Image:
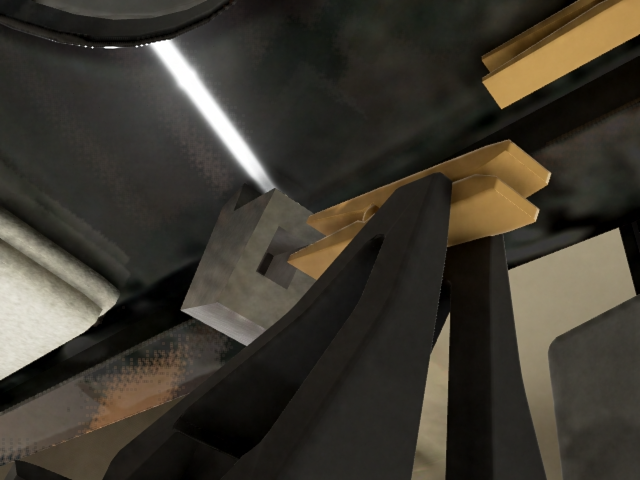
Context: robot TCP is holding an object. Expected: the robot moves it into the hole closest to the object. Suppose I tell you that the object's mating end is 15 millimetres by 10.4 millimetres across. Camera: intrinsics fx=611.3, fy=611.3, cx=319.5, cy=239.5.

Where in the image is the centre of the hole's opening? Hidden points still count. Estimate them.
(282, 257)

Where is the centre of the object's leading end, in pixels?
(313, 248)

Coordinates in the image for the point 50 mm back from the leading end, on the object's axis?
(420, 213)

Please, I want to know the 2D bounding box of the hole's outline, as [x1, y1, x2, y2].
[255, 225, 308, 289]

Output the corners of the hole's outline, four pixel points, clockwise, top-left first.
(278, 225), (308, 244), (287, 289), (255, 271)

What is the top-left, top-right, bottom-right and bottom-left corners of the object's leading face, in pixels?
(309, 215), (338, 234), (317, 280), (287, 262)

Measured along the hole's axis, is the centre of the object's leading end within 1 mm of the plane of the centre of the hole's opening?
no

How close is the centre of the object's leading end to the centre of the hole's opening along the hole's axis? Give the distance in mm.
16.3 mm

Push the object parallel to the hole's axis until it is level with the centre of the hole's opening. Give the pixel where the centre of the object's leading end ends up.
(289, 255)

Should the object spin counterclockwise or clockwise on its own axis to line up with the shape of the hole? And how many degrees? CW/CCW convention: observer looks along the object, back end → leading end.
0°

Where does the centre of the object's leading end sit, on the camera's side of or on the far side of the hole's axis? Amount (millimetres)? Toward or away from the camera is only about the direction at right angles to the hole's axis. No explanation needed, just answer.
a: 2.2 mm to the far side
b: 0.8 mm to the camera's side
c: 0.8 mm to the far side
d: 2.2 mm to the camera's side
a

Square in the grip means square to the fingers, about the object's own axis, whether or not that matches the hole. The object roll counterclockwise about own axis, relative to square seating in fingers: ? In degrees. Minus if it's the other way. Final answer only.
0

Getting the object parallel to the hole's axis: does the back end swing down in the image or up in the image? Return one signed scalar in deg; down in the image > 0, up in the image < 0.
0
